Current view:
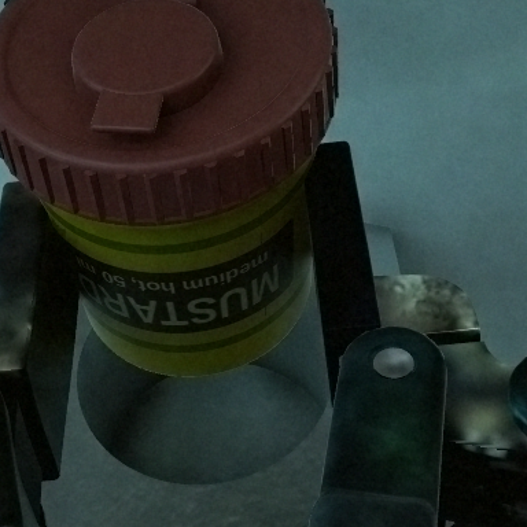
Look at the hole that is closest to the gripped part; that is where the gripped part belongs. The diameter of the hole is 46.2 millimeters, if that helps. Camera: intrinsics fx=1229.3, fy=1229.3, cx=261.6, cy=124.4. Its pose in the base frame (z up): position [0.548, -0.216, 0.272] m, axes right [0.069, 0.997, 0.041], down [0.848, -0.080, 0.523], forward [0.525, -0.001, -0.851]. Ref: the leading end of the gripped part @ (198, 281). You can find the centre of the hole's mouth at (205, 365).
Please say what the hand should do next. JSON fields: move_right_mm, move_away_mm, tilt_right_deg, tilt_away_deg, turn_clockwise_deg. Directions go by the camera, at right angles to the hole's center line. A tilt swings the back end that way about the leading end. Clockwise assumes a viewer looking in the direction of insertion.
{"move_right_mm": -1.0, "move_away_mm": -0.8, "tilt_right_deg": 1, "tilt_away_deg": 0, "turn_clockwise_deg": 0}
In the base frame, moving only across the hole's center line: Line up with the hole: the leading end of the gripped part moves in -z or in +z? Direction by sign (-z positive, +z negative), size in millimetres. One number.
-1
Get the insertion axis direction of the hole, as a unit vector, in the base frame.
[0.97, 0.00, -0.25]
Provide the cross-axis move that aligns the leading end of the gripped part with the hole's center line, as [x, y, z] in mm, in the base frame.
[0.2, -0.9, 0.9]
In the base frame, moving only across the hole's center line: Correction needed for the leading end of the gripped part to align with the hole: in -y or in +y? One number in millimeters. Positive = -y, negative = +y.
1
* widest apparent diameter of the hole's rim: 259 px
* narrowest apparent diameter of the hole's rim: 219 px
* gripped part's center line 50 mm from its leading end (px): (159, 62)
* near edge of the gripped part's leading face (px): (213, 378)
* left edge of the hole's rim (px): (76, 387)
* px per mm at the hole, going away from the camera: 4.8
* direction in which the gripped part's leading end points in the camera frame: [0.07, 0.69, 0.72]
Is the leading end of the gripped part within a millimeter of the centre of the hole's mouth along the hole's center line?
no
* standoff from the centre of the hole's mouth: 24 mm
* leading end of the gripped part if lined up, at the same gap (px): (192, 286)
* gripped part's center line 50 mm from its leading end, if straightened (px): (163, 62)
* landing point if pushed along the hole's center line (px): (210, 360)
